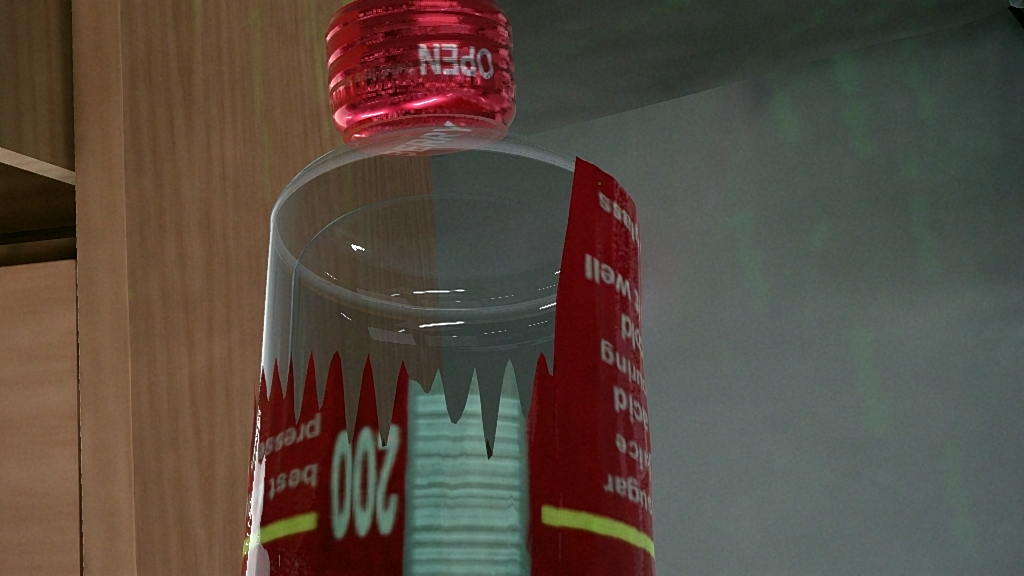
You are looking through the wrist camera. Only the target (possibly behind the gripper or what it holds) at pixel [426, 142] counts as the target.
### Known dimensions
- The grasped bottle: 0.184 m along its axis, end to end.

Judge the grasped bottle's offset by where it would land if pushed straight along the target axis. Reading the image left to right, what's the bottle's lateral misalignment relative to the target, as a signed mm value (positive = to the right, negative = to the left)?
+3.7 mm
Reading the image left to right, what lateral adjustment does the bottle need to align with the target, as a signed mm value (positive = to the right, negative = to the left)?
-3.7 mm
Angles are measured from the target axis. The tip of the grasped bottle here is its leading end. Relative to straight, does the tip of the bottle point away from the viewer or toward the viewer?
away
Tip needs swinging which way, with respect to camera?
Toward the camera.
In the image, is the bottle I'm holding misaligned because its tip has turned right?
Yes
